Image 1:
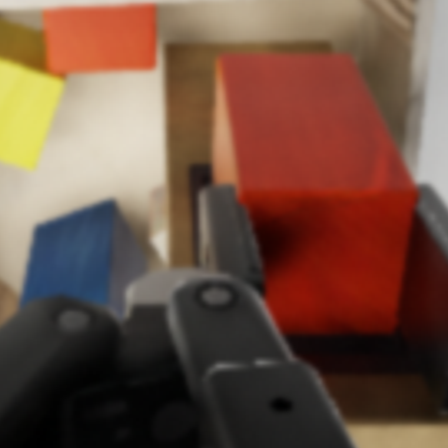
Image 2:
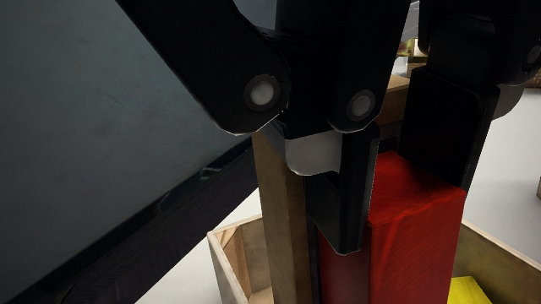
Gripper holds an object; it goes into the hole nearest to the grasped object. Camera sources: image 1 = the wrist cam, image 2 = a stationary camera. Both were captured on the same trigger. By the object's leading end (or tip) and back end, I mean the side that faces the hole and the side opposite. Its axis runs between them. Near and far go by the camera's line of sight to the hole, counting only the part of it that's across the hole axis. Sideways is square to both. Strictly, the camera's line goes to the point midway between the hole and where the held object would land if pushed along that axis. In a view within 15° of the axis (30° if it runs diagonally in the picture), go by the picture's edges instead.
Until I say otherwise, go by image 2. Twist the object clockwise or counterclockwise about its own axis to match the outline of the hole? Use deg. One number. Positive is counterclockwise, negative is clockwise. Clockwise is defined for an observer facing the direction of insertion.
0

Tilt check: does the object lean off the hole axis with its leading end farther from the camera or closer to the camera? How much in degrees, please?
0°

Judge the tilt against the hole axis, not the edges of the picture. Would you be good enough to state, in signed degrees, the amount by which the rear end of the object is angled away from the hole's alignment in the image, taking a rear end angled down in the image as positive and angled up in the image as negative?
+2°

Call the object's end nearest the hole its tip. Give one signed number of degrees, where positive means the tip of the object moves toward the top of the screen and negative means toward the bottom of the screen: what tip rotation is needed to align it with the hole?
-2

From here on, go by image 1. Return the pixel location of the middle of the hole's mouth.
x=288, y=252

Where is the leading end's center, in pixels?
x=293, y=244

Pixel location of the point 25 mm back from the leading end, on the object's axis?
x=303, y=130

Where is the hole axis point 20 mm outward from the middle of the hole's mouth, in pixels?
x=294, y=162

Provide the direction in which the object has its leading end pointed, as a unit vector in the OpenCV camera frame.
[0.00, 0.88, 0.48]

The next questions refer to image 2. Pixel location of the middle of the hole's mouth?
x=355, y=226

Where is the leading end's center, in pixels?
x=354, y=232

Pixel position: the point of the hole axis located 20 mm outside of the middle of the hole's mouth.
x=395, y=263

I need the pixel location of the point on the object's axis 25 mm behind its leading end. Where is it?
x=404, y=284

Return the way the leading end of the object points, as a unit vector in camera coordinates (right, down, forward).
[-0.36, -0.38, 0.85]

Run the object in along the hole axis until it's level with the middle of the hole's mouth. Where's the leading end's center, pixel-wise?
x=352, y=231

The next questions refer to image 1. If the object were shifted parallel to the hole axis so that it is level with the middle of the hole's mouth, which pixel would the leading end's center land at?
x=293, y=247
